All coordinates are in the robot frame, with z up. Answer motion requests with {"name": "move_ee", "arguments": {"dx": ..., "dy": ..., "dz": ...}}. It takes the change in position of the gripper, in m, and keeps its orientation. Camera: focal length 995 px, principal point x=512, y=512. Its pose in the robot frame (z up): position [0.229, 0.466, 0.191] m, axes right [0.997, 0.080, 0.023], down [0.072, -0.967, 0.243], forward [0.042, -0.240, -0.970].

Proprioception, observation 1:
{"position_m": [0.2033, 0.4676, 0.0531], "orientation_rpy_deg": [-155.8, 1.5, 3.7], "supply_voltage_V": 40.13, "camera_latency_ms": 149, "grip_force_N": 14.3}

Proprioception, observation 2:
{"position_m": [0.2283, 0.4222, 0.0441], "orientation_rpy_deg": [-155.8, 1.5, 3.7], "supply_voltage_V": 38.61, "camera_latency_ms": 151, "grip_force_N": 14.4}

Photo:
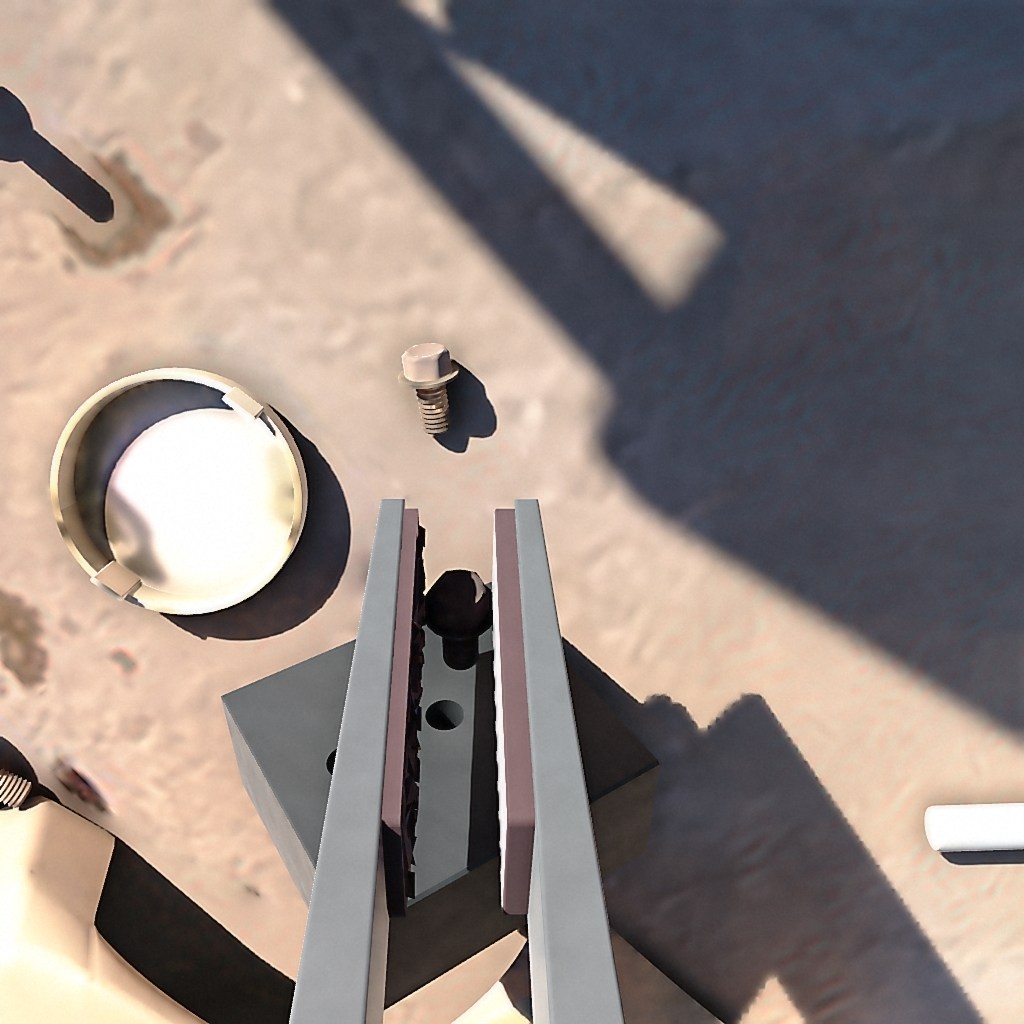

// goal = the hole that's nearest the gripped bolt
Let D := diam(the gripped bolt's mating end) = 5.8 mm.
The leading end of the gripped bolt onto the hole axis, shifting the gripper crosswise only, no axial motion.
{"name": "move_ee", "arguments": {"dx": -0.0027, "dy": -0.0016, "dz": 0.0031}}
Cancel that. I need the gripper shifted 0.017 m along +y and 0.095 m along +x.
{"name": "move_ee", "arguments": {"dx": 0.0950, "dy": 0.0170, "dz": 0.0000}}
